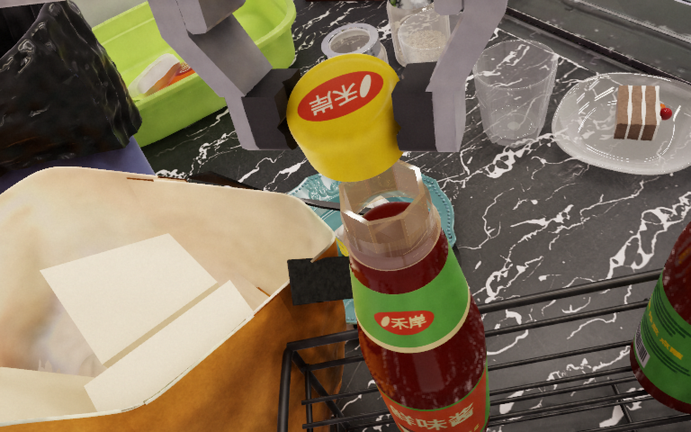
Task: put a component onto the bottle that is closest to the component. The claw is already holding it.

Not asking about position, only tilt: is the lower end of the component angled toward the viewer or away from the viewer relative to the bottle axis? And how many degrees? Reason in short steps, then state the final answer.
If it were straight, the component would be seen about 49° from end-on
It's seen about 38° from end-on
Its tail end leans 49 - 38 = 11° toward the viewer, so its lower end points away from the viewer
So: Away, 11 degrees
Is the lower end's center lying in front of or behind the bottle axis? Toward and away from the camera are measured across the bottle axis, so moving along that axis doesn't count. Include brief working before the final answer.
Lower end at (357, 134), bottle at (380, 189)
Gap along the axis ≈ 11.7 mm
Pushed straight on, it lands at (366, 163)
Its miss has a component of 29.2 px away from the viewer
Scale that way ≈ 2.48 px/mm
Offset = 29.2 / 2.48 = 11.8 mm
So: Behind
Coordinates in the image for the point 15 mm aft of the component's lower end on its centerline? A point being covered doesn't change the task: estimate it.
(342, 101)
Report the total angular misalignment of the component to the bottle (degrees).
12 degrees
